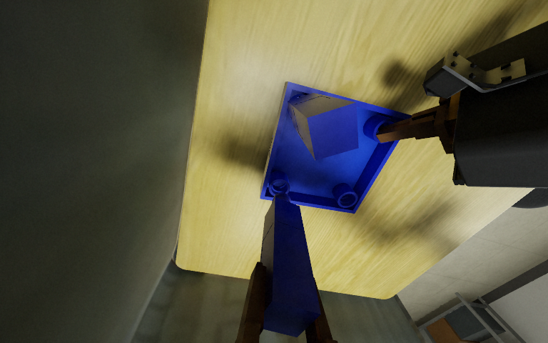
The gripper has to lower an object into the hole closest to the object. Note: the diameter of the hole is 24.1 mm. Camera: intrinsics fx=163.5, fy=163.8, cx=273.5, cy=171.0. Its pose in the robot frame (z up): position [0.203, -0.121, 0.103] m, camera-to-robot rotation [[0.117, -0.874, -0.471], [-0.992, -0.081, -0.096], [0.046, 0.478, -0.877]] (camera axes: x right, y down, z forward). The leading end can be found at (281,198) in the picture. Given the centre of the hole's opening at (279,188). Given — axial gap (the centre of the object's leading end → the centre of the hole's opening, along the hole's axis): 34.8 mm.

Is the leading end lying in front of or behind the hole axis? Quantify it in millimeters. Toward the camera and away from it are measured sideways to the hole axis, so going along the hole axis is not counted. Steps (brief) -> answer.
Leading end at (281,198), hole at (279,188)
Gap along the axis ≈ 34.8 mm
Pushed straight in, it lands at (279,183)
Its miss has a component of 4.6 px toward the viewer
Scale that way ≈ 0.57 px/mm
Offset = 4.6 / 0.57 = 8.1 mm
Answer: 8.1 mm in front
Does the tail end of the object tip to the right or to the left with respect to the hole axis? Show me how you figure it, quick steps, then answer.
Leading end at (281,198)
50 mm back along its center line: (282,227)
If it were straight, that would be at (285,230)
The difference has a component of 2.9 px to the left
At about 1.01 px/mm, that's 2.9 / 1.01 = 2.9 mm
Its tail end leans asin(2.9 / 50) = 3° that way, so its leading end points to the right
Answer: Left
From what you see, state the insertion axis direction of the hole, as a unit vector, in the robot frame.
[0.00, 0.00, -1.00]
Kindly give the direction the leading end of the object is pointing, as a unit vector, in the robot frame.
[-0.06, -0.07, -1.00]
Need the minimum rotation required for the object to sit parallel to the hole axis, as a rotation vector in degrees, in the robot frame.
[4, -3, 0]
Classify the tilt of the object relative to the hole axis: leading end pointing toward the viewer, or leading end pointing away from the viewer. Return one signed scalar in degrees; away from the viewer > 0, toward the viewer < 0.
4
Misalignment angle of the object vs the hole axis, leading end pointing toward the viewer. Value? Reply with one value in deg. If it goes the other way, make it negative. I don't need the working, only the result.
-4
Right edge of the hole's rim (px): (287,187)
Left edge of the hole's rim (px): (271,189)
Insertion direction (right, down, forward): [-0.05, -0.48, 0.88]
